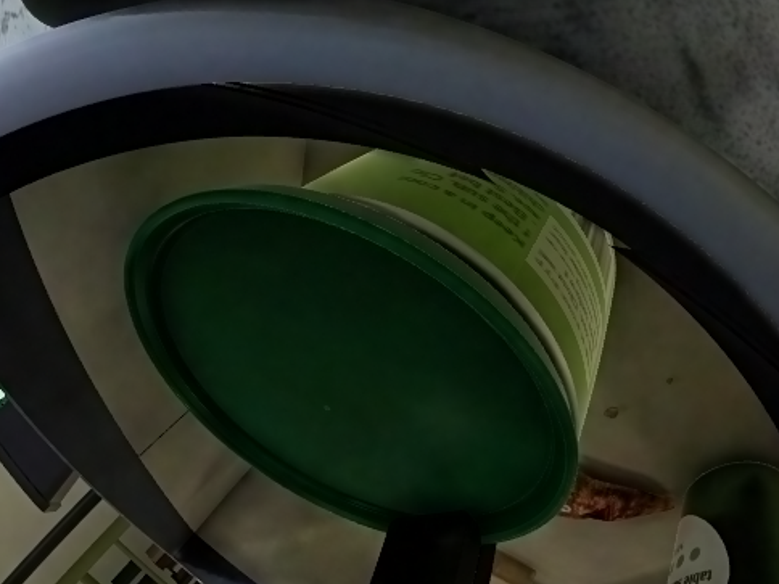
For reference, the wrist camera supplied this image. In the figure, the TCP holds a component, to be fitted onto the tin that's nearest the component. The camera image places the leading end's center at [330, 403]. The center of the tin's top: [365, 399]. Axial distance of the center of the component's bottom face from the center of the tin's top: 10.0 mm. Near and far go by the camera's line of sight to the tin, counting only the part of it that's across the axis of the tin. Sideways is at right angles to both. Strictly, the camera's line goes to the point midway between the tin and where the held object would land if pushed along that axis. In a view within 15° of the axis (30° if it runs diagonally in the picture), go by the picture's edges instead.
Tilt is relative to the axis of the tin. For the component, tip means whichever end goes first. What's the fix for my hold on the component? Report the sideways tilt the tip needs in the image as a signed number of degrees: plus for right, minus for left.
8°
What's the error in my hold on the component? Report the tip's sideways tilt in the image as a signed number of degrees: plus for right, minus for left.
-8°
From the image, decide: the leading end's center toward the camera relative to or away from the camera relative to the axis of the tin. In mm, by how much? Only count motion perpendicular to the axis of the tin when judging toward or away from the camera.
Toward, 7.5 mm
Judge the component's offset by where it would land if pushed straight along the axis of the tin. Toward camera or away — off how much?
7.5 mm toward the camera.
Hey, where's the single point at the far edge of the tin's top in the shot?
[313, 456]
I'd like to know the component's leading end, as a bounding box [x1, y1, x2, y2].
[149, 181, 573, 520]
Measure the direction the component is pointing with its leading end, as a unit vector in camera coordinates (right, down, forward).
[0.42, -0.68, 0.60]
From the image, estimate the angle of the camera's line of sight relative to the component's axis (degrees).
62°
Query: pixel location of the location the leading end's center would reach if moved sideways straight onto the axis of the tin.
[337, 433]
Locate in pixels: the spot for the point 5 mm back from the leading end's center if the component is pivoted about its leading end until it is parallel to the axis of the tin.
[313, 422]
